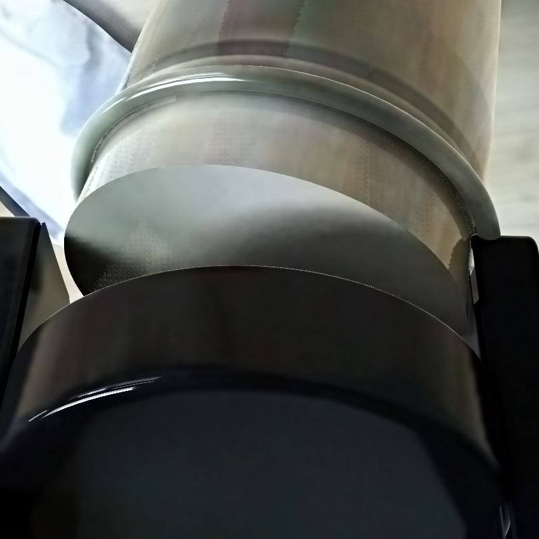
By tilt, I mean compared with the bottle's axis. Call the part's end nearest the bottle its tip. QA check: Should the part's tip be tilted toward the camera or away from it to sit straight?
The tip should be tilted 7° toward the camera.

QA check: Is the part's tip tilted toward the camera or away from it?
The tip is tilted 7° away from the camera.

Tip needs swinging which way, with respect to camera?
Toward the camera.

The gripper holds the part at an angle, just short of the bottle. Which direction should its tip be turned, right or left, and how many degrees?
Right, 10 degrees

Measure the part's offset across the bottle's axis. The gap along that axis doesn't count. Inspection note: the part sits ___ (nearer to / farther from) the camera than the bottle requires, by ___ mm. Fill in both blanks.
Farther from, 3.2 mm

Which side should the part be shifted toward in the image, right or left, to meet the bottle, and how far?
Left, 2.1 mm

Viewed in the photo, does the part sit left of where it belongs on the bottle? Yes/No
No
